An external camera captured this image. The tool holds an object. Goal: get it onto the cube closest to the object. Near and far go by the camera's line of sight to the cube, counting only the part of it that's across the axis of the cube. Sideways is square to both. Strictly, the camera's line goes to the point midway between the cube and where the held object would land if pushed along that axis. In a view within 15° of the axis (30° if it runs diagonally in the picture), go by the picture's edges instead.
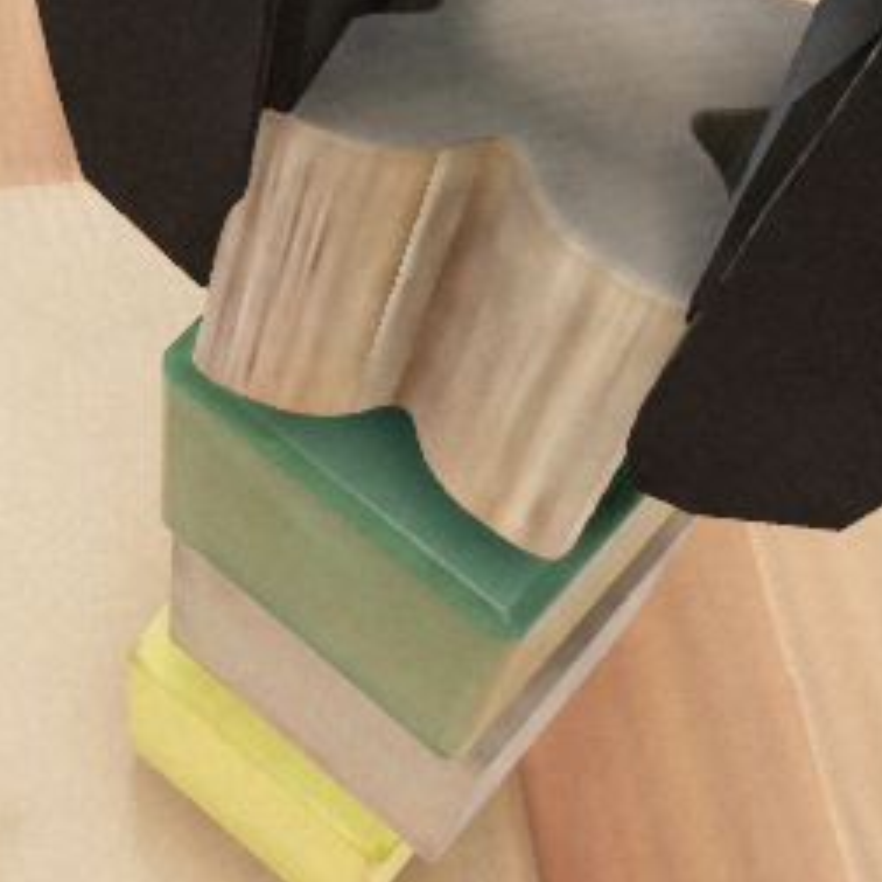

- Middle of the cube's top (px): [466, 340]
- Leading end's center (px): [452, 332]
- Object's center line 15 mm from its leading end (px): [515, 175]
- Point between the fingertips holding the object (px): [486, 250]
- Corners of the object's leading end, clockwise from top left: [359, 129], [712, 297], [564, 577], [183, 369]
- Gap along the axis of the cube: 6 mm
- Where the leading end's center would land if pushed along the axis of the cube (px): [439, 374]
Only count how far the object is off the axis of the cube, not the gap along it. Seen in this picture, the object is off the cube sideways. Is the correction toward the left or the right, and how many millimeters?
Toward the right, 1 mm
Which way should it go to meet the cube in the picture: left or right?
Right
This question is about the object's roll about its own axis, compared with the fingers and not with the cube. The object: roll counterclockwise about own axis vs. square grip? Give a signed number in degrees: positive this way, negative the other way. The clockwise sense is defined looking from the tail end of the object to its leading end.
-4
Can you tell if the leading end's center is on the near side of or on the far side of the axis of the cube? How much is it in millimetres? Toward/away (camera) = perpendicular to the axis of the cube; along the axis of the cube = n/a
3 mm to the near side
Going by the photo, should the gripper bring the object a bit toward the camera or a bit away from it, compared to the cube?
A bit away from the camera, 3 mm.
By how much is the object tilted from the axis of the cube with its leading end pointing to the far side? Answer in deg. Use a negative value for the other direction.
-10
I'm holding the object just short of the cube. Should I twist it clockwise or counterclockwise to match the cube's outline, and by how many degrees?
Clockwise, 11 degrees.
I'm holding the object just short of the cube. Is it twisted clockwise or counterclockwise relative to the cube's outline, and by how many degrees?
Counterclockwise, 11 degrees.
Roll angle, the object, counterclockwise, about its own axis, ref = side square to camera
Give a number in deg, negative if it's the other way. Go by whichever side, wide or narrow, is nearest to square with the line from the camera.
-8
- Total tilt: 10 deg
